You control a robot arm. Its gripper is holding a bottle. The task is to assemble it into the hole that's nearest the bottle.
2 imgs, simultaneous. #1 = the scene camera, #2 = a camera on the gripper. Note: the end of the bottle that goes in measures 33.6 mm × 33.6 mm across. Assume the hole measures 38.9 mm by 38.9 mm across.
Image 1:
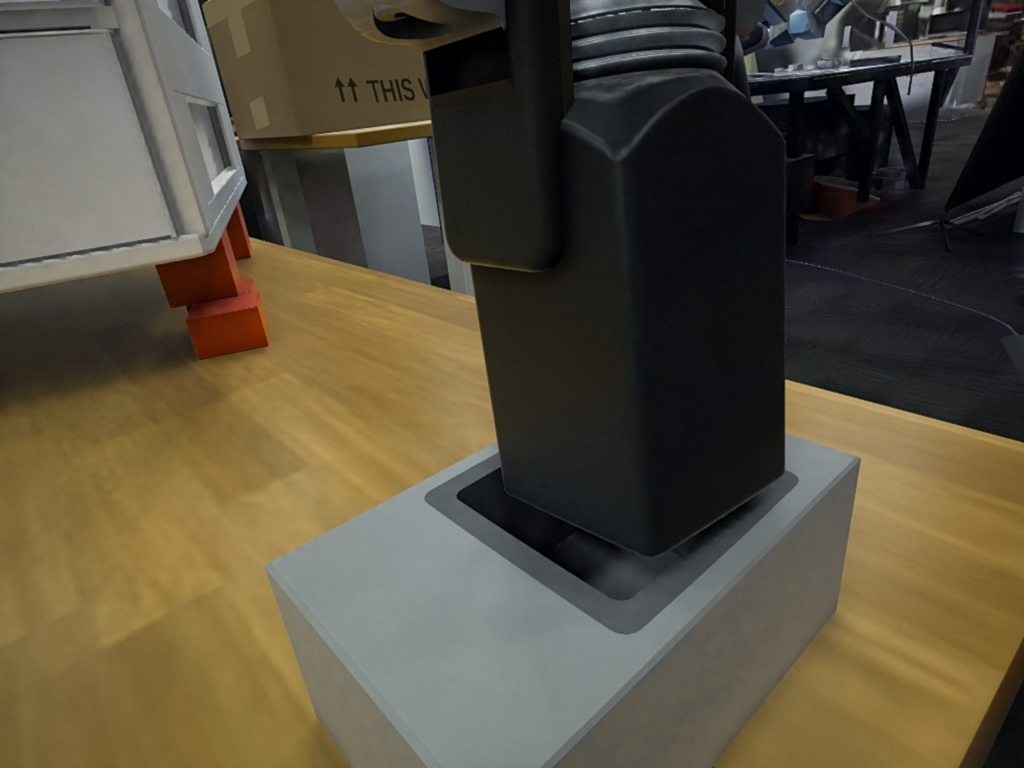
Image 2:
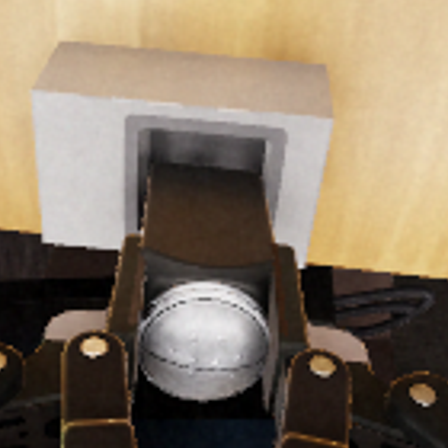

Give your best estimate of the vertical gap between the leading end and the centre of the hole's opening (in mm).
3 mm
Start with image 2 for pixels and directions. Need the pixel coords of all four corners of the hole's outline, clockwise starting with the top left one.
(137, 126), (272, 139), (257, 245), (136, 233)
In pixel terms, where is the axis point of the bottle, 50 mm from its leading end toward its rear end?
(202, 311)
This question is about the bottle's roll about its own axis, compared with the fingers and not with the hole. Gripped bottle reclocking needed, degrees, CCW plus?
+1.8°
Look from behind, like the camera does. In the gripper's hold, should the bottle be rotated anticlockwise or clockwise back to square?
It should be rotated anticlockwise by 1.8 degrees.
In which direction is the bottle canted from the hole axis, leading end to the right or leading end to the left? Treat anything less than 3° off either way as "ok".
left
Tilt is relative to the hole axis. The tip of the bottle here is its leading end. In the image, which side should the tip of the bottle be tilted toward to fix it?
Right
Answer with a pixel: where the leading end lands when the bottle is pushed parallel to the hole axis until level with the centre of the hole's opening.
(201, 207)
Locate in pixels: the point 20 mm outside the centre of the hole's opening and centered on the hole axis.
(194, 228)
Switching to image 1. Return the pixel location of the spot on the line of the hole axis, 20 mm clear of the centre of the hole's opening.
(601, 383)
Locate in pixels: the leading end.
(640, 484)
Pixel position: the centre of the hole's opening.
(605, 487)
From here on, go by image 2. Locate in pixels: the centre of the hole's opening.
(200, 189)
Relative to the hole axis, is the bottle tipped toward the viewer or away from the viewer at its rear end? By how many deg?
toward, 8.2°
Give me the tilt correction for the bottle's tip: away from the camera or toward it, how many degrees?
Toward the camera, 8.2°
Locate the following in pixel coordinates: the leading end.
(200, 214)
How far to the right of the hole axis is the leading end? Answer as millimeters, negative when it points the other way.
1
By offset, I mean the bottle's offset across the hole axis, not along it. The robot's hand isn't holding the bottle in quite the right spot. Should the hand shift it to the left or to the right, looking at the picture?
It should shift it to the left.
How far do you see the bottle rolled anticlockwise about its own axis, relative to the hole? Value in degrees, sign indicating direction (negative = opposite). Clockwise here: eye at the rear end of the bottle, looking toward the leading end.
-3.0
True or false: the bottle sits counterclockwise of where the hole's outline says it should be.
False.
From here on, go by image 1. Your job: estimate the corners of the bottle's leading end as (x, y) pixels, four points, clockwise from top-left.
(498, 492), (631, 432), (792, 474), (653, 565)
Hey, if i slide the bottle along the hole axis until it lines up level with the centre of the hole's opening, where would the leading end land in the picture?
(640, 501)
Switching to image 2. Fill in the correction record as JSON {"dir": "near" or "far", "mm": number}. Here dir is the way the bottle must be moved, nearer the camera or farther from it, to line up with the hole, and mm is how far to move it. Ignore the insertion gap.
{"dir": "near", "mm": 7}
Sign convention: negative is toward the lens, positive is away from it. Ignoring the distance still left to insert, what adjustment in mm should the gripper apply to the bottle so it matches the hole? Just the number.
-7
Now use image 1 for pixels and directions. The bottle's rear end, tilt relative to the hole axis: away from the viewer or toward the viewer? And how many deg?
away, 8.9°
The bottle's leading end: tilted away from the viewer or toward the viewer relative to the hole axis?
toward
